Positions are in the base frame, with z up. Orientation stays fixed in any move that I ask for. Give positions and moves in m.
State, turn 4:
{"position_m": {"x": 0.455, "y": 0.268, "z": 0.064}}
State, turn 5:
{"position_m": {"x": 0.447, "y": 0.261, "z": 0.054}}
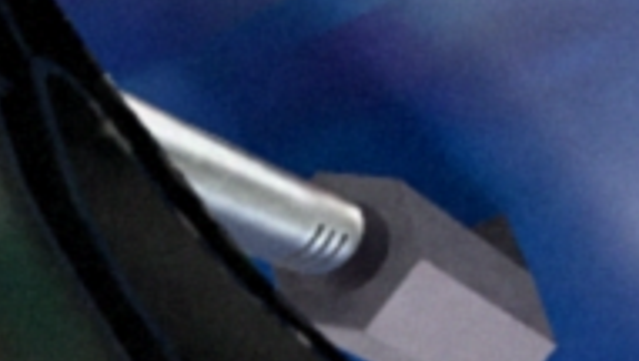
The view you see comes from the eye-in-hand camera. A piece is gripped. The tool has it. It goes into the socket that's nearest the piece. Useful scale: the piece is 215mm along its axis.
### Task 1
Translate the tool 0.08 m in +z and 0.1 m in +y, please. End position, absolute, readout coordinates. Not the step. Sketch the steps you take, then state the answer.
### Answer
Now at {"x": 0.447, "y": 0.261, "z": 0.054}
Move by {"x": 0.000, "y": 0.100, "z": 0.080}
x: 0.447 + 0.000 = 0.447
y: 0.261 + 0.100 = 0.361
z: 0.054 + 0.080 = 0.134
Answer: {"x": 0.447, "y": 0.361, "z": 0.134}
